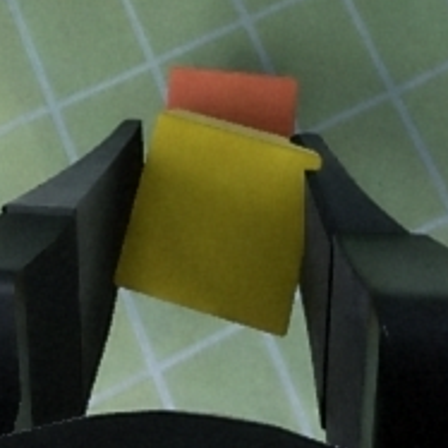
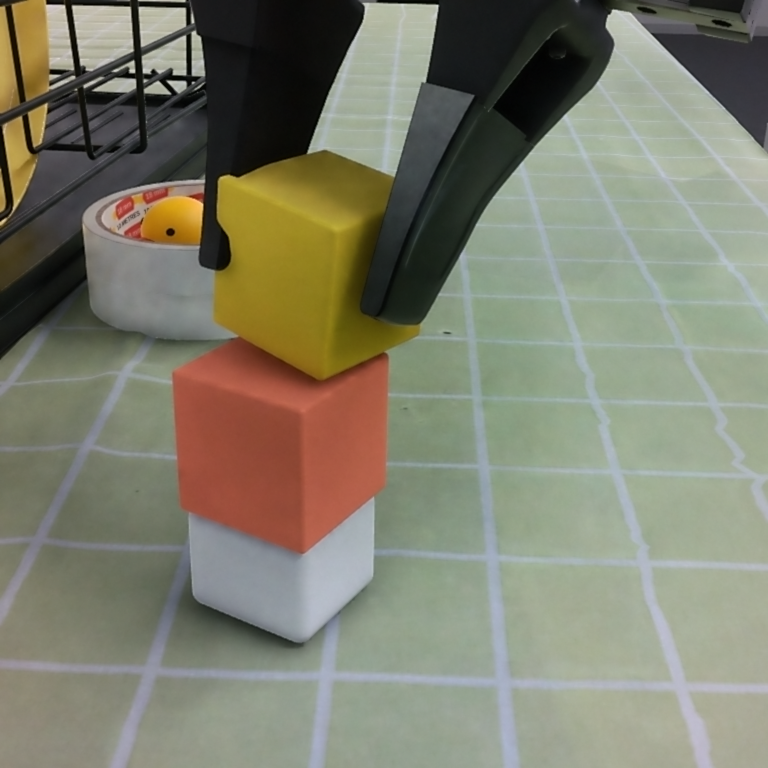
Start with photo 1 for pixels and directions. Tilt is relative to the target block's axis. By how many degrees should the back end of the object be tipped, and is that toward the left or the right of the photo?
7°, toward the right.
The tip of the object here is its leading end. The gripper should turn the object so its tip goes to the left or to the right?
So the tip goes to the left.
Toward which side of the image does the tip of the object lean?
Right
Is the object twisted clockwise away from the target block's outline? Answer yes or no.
Yes
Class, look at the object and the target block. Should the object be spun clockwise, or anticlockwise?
anticlockwise
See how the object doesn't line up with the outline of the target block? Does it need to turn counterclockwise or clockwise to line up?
counterclockwise
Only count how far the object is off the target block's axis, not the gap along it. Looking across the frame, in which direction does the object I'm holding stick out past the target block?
To the left.
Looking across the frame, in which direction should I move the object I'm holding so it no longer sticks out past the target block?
To the right.
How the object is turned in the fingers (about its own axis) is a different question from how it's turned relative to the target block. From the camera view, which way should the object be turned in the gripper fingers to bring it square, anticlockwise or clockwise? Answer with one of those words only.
anticlockwise
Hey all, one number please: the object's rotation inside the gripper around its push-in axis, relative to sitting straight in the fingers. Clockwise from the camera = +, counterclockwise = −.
12°
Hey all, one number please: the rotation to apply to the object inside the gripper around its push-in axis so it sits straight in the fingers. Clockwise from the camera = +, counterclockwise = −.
-12°
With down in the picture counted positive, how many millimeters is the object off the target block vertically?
12 mm
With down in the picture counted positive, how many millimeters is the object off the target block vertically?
12 mm
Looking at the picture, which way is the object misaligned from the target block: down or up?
Down
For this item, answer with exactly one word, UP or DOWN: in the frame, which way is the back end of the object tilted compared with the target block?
UP
